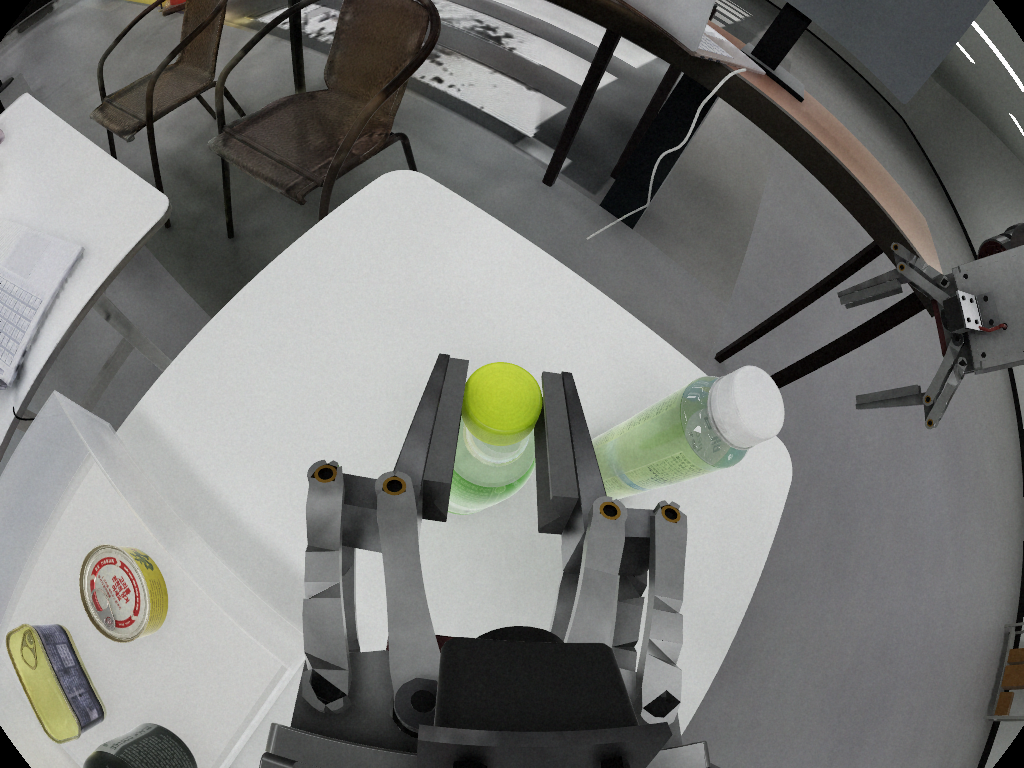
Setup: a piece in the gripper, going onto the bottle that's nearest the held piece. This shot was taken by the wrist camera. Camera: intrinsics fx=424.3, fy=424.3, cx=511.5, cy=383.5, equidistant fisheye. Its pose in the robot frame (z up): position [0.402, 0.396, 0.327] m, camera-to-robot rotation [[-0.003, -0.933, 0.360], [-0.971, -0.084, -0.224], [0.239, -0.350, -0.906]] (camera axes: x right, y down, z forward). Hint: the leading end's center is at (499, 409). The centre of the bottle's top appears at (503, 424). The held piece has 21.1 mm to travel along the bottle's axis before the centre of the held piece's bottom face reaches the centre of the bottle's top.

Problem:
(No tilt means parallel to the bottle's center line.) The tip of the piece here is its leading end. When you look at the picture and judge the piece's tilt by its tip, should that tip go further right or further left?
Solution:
The tip should go further left.
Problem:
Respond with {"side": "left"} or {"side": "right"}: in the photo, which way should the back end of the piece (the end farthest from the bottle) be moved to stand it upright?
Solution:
{"side": "right"}
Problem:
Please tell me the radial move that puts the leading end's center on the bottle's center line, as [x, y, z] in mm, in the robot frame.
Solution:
[0.0, -6.5, 0.0]
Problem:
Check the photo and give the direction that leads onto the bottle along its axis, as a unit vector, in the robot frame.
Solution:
[0.00, 0.00, -1.00]
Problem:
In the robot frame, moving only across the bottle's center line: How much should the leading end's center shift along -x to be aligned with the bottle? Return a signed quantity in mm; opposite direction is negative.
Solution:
0
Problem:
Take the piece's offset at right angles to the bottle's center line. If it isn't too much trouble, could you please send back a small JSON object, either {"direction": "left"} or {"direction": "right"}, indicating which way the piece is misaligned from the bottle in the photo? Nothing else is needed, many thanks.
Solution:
{"direction": "left"}
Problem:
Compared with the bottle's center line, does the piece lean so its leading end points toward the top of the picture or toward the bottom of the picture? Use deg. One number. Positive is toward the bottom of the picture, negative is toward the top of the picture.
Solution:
6
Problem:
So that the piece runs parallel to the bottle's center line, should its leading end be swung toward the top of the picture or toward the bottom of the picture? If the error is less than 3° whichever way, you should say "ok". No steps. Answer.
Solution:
Up
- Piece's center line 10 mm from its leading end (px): (502, 398)
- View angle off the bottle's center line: 20°
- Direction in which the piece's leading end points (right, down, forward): [-0.14, 0.45, 0.88]
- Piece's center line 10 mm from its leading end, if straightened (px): (505, 401)
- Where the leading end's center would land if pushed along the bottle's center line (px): (489, 423)
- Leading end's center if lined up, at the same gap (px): (515, 410)
